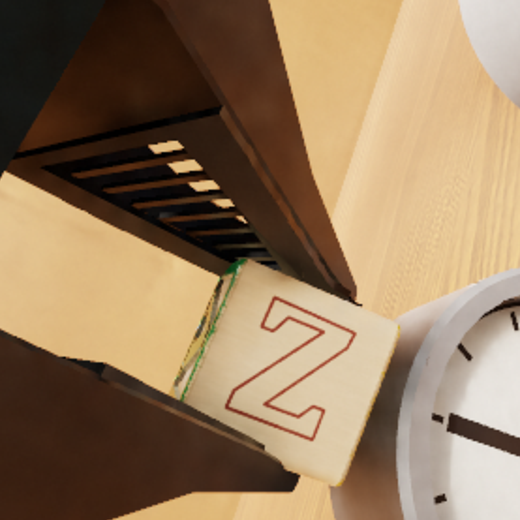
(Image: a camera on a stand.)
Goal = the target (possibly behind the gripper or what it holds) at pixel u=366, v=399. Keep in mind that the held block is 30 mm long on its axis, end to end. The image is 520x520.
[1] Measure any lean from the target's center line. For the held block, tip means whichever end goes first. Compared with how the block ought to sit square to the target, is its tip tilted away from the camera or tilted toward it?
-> Toward it

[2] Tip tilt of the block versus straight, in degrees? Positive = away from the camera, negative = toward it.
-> -3°

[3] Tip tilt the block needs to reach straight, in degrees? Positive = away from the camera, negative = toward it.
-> +3°

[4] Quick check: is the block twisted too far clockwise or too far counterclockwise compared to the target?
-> clockwise

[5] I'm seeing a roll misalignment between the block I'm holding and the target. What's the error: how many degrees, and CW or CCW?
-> 15° CW
